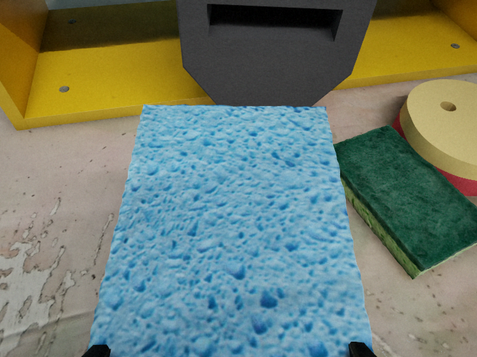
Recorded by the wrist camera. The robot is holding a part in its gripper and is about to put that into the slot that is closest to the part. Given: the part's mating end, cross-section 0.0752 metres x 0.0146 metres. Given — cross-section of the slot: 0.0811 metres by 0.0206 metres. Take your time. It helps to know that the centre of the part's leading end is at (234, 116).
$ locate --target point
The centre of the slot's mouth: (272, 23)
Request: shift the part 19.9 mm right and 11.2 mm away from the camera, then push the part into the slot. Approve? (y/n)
No. Swing the part's rear end 3° towards the camera, pivoting on its leading end. Then make that move, and guide it straight in.
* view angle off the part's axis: 45°
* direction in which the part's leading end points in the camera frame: [0.01, -0.83, 0.56]
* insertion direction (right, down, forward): [0.04, -0.80, 0.60]
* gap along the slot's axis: 95.7 mm
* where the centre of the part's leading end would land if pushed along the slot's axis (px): (239, 6)
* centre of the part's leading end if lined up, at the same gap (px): (280, 134)
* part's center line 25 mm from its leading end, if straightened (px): (231, 160)
